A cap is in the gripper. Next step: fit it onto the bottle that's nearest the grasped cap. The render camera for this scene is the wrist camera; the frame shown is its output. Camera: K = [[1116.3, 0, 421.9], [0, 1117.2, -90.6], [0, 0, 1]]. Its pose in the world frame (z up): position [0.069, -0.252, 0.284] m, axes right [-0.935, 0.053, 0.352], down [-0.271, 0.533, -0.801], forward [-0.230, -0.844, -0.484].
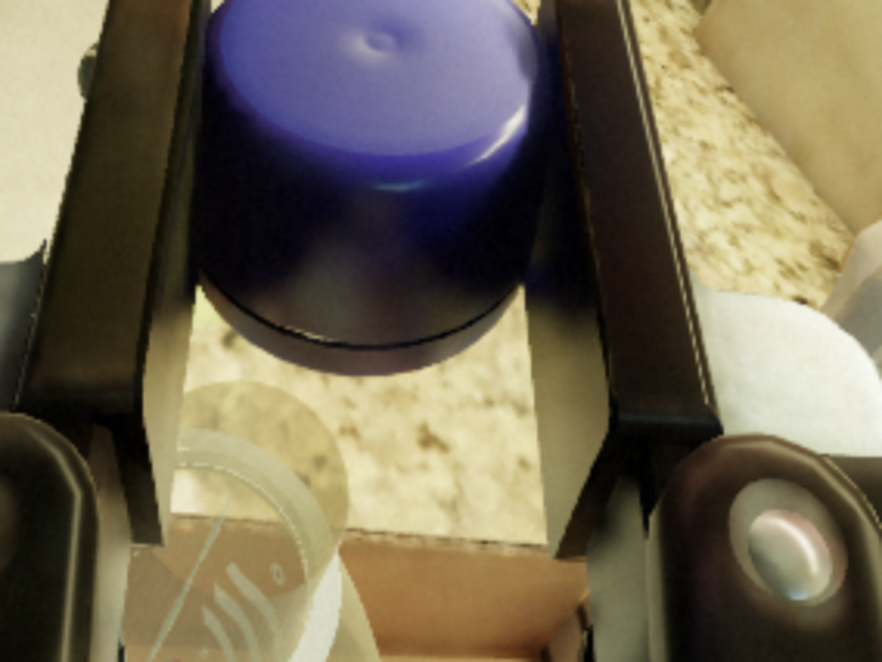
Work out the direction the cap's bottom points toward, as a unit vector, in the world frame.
[-0.25, 0.00, -0.97]

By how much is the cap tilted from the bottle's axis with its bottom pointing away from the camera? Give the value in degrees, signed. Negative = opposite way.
5

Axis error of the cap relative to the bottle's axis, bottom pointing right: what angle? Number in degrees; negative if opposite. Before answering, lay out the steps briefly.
Bottom at (358, 234)
20 mm back along its center line: (378, 58)
If it were straight, that would be at (440, 67)
The difference has a component of 58.9 px left
At about 12.71 px/mm, that's 58.9 / 12.71 = 4.6 mm
Its tail end leans asin(4.6 / 20) = 13° that way, so its bottom points right
=> 13

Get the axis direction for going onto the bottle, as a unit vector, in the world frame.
[0.00, 0.00, -1.00]

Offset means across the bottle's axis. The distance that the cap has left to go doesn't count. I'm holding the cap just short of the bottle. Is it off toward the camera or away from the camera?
It's off away from the camera.

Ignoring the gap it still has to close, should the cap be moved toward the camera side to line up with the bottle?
Yes

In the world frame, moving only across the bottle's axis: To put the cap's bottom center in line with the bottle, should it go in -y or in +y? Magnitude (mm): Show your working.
Move right ≈ 0.5 mm, along [-0.94, 0.35, 0.00]
Move away from the camera ≈ -1.4 mm, along [-0.35, -0.94, 0.00]
y: 0.5 × 0.35 + -1.4 × -0.94 = 1.5 mm
=> +y, 1.5 mm
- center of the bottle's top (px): (243, 480)
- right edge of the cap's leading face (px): (521, 289)
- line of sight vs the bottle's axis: 33°
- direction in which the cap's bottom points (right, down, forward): [-0.11, 0.84, 0.53]

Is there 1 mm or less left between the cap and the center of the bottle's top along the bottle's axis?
no
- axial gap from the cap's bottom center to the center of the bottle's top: 36.2 mm
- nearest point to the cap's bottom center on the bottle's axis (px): (358, 248)
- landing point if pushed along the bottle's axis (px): (245, 465)
